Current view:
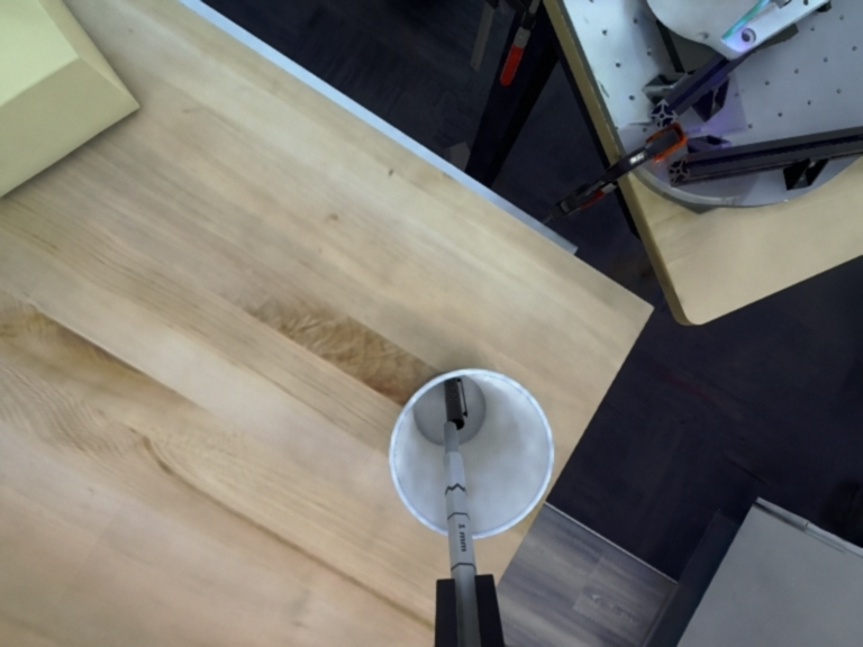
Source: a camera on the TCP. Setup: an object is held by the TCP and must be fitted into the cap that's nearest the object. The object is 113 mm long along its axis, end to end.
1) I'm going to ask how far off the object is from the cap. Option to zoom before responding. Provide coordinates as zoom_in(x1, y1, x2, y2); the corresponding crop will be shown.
zoom_in(390, 370, 510, 490)
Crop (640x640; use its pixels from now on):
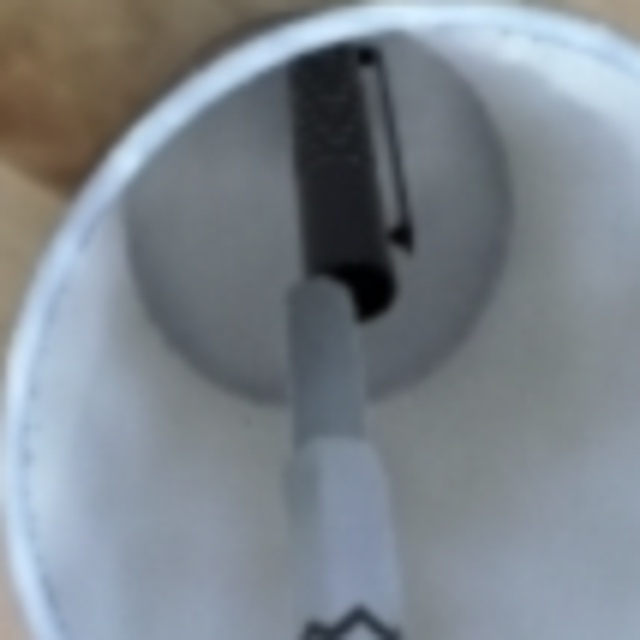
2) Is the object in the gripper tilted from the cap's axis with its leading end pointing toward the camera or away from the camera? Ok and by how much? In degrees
7° away
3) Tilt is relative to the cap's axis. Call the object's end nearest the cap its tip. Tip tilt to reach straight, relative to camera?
7° toward the camera.
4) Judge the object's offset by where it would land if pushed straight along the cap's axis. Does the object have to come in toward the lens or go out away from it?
out
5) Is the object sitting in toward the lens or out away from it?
in
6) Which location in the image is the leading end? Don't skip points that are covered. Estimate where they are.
[317, 304]
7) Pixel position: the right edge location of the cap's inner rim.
[390, 289]
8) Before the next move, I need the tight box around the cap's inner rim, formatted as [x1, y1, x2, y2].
[311, 265, 390, 320]
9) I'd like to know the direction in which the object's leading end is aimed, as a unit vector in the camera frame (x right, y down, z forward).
[-0.02, -0.40, 0.91]
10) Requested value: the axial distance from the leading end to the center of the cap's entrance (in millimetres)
5
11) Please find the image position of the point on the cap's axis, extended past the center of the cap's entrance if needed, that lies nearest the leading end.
[354, 326]
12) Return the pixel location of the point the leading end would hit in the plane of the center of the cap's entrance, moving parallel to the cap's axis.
[314, 272]
